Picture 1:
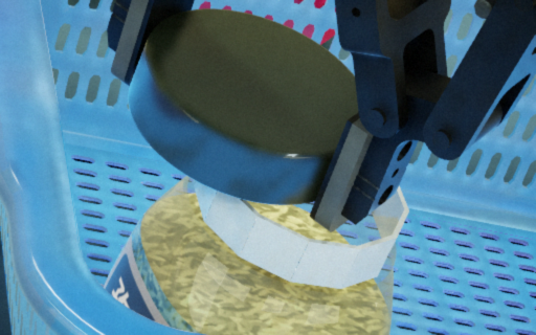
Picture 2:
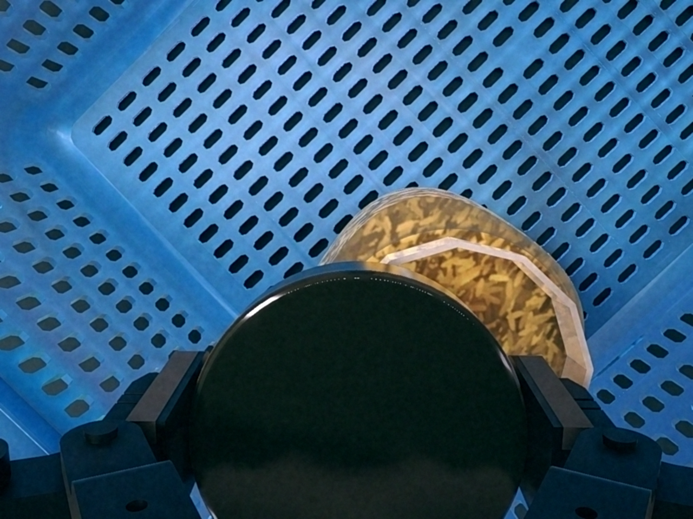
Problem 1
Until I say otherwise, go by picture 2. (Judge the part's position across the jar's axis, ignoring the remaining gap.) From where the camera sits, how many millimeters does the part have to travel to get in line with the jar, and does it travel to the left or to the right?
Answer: 23 mm, to the right

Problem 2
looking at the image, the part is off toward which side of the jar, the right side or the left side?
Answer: the left side

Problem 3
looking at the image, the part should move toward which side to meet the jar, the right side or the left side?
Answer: the right side
